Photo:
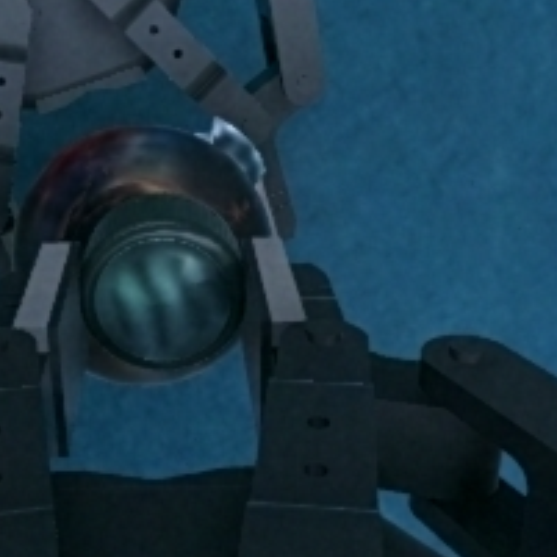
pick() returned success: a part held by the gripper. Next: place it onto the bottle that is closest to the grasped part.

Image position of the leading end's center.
(163, 264)
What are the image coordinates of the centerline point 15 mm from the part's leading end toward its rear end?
(162, 300)
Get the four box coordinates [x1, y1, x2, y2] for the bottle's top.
[68, 197, 195, 324]
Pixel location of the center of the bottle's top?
(132, 260)
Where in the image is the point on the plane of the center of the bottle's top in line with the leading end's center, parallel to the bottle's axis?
(164, 262)
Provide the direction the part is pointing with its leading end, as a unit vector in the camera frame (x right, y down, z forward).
[-0.01, -0.43, 0.90]
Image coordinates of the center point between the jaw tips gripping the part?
(162, 304)
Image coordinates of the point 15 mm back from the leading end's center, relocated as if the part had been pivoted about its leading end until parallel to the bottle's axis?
(161, 266)
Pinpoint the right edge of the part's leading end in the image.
(240, 263)
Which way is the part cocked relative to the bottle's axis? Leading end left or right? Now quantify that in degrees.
left, 0.8°
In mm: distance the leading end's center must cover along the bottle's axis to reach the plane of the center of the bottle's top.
Can't tell exactly when looking along the axis: about 0 to 18 mm. A side view would settle it.
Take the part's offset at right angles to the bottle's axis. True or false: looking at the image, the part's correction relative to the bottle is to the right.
False
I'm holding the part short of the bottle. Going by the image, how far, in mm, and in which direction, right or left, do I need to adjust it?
6 mm, left
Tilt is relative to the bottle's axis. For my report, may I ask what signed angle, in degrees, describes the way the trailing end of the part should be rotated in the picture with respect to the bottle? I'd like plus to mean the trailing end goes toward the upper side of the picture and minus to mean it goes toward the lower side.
+22.7°
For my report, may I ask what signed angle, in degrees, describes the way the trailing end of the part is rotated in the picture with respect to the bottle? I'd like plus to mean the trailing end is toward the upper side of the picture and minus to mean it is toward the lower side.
-22.7°
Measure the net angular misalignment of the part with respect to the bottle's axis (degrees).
22.7°
